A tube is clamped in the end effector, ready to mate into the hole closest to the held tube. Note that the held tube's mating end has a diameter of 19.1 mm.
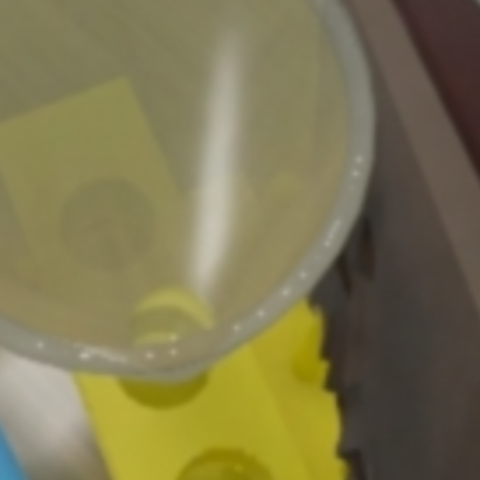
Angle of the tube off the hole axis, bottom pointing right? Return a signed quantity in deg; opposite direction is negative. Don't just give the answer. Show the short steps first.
Bottom at [173, 334]
50 mm back along its center line: [170, 321]
If it were straight, that would be at [179, 265]
The difference has a component of 7.2 px left
At about 5.95 px/mm, that's 7.2 / 5.95 = 1.2 mm
Its rear end leans asin(1.2 / 50) = 1° that way, so its bottom points right
So: 1

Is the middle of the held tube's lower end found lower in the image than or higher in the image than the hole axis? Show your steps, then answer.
Bottom at [173, 334], hole at [163, 356]
Gap along the axis ≈ 4.6 mm
Pushed straight in, it lands at [172, 339]
Its miss has a component of 16.7 px toward the top of the picture
Scale that way ≈ 4.77 px/mm
Offset = 16.7 / 4.77 = 3.5 mm
So: Higher

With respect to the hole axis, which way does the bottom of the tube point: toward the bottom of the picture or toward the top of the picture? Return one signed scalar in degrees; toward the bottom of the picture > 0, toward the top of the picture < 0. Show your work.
Bottom at [173, 334]
50 mm back along its center line: [170, 321]
If it were straight, that would be at [179, 265]
The difference has a component of 55.0 px toward the bottom of the picture
At about 5.88 px/mm, that's 55.0 / 5.88 = 9.4 mm
Its rear end leans asin(9.4 / 50) = 11° that way, so its bottom points toward the top of the picture
So: -11
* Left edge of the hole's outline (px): [111, 355]
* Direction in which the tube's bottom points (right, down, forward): [-0.05, 0.29, 0.96]
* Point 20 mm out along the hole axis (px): [164, 333]
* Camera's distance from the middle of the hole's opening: 24.6 cm
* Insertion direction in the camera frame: [-0.08, 0.46, 0.88]
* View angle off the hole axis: 12°
